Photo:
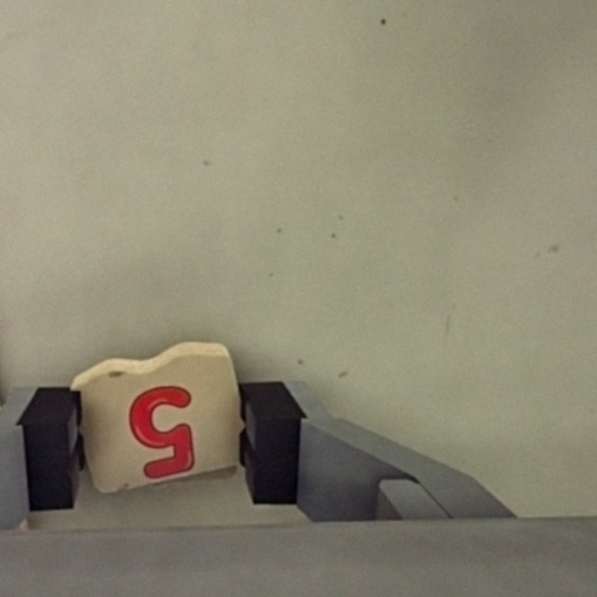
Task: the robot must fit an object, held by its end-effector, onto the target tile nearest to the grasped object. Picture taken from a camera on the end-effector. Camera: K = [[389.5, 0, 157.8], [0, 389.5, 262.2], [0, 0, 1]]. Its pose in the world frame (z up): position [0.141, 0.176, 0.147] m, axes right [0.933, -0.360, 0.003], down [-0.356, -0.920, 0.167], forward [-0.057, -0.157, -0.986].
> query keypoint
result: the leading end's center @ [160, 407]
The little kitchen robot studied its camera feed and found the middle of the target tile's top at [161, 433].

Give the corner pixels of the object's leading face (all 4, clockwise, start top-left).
[68, 368], [223, 333], [247, 444], [100, 476]
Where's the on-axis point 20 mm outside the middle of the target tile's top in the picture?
[162, 496]
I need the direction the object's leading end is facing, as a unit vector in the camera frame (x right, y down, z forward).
[-0.01, -0.18, 0.98]
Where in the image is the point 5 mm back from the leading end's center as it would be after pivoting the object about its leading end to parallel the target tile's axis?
[160, 419]
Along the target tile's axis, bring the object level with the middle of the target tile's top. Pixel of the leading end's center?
[159, 400]
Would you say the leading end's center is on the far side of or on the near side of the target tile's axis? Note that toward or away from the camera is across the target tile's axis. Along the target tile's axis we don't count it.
near side
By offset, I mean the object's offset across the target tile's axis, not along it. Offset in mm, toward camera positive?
9 mm
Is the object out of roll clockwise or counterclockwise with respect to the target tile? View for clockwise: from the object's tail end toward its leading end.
counterclockwise
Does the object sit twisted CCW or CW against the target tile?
It sits twisted 7.7° CCW.
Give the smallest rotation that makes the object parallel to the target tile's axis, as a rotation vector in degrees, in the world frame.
[-1, 0, 0]
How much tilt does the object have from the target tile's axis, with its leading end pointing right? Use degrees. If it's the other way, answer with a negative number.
-0.5
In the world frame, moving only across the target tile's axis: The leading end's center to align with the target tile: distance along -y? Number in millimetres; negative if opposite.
8
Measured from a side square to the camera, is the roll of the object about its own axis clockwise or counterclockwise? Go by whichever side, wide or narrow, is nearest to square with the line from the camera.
counterclockwise
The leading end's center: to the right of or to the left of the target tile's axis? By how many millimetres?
0 mm
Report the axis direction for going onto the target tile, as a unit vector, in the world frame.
[0.00, 0.00, -1.00]
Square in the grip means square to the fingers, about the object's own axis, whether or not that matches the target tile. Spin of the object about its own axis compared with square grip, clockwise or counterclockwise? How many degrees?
12.3° counterclockwise
